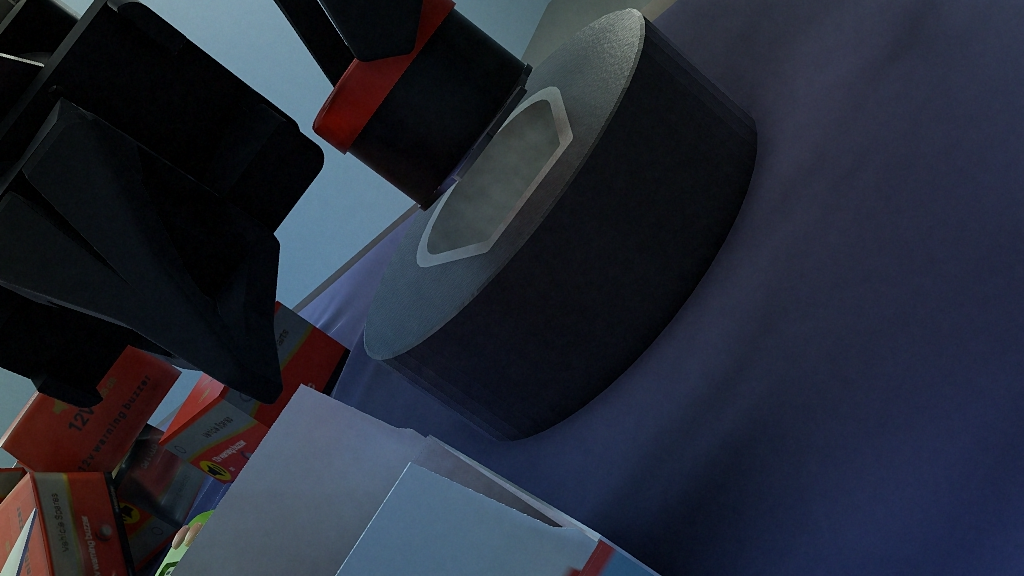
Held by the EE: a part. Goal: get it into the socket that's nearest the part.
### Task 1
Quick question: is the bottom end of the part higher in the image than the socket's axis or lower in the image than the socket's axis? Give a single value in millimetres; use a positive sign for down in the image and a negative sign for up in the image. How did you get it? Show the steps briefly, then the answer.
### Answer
Leading end at [480, 138], socket at [493, 179]
Gap along the axis ≈ 9.8 mm
Pushed straight in, it lands at [507, 160]
Its miss has a component of 23.4 px up in the image
Scale that way ≈ 3.6 px/mm
Offset = 23.4 / 3.6 = 6.5 mm
Answer: -6.5
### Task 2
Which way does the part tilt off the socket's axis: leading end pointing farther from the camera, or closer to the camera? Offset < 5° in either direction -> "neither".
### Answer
Closer
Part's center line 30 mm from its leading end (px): [392, 71]
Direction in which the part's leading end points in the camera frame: [0.79, 0.59, 0.18]
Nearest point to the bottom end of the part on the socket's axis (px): [465, 157]
